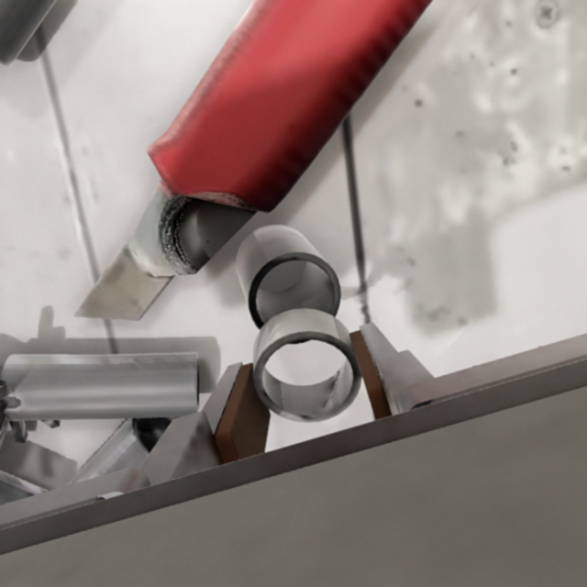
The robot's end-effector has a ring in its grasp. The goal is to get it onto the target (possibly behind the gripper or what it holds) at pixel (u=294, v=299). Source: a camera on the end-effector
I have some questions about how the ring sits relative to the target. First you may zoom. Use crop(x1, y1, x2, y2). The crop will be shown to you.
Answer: crop(140, 220, 410, 490)
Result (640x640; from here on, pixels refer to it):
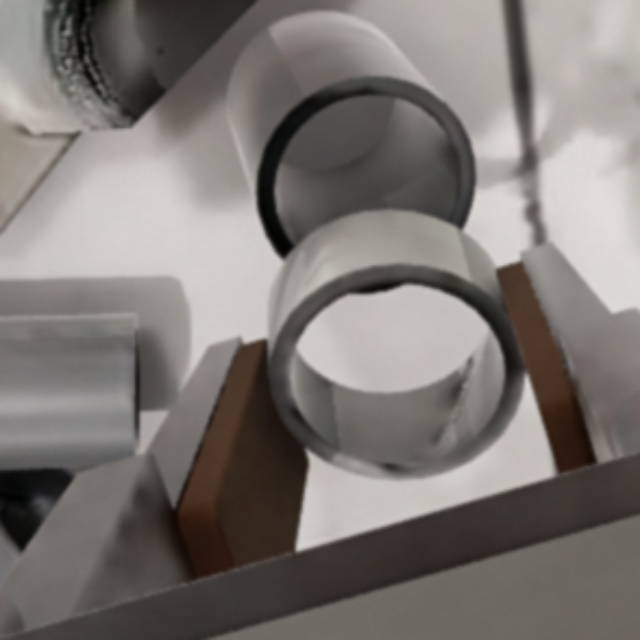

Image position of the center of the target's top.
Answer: (366, 187)

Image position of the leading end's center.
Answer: (387, 310)

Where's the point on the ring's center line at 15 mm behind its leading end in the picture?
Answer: (397, 374)

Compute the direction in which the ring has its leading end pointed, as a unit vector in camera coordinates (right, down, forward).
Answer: [-0.05, -0.35, 0.94]

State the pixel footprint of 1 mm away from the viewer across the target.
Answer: 8.5

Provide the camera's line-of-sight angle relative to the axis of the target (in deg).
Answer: 18°

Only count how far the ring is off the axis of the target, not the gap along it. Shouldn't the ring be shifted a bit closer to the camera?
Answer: Yes

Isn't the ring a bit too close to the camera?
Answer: No

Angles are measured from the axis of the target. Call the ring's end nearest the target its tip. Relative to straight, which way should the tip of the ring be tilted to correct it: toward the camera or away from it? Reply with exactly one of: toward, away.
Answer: away

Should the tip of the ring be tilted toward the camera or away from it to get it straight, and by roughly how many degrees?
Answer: Away from the camera, 3°

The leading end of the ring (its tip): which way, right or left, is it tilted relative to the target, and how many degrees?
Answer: Right, 4°

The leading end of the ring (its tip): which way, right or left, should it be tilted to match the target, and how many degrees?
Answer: Left, 4°
